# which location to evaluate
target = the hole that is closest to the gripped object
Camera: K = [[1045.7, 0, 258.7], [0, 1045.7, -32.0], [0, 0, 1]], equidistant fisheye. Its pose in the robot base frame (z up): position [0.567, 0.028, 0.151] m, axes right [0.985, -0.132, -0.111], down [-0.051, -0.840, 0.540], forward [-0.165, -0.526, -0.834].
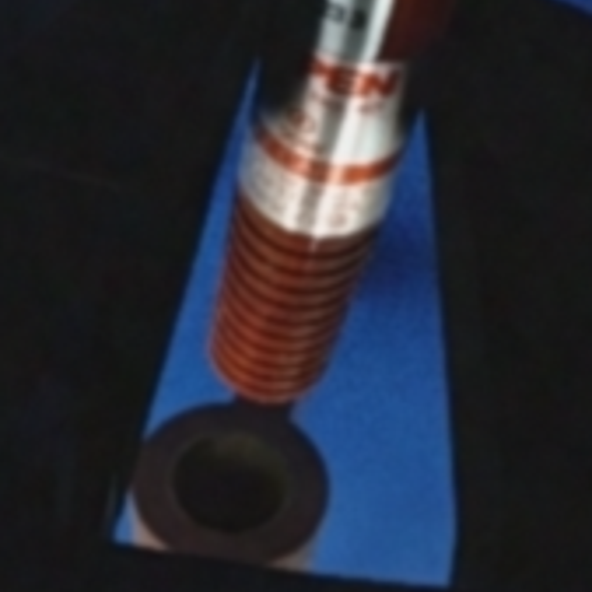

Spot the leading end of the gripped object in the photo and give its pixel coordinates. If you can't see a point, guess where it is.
[268, 351]
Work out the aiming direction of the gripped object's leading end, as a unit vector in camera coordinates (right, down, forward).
[-0.13, 0.77, 0.62]
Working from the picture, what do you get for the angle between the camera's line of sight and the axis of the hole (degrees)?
28.6°
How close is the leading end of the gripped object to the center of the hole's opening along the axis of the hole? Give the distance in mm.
34 mm
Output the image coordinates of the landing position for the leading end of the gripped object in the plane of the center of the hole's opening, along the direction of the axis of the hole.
[253, 469]
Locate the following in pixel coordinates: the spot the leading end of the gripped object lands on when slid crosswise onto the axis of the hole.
[241, 365]
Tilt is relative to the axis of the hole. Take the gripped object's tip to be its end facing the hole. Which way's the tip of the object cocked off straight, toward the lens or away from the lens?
Away
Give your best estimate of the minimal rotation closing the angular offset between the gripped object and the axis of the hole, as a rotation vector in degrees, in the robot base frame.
[-5, 1, 4]
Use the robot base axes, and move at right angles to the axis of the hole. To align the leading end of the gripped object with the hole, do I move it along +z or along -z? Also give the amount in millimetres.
+z, 3 mm
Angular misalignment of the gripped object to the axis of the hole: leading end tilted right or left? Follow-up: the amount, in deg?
left, 4.3°
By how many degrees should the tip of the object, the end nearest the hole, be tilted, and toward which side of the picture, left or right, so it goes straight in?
4.3° to the right
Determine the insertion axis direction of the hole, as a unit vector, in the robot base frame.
[-0.20, -0.98, 0.00]
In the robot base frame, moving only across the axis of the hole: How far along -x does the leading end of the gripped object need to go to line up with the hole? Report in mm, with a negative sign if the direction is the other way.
3
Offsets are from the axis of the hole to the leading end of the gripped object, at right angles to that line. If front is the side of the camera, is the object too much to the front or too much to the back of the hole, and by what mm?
Too much to the back, 3 mm.
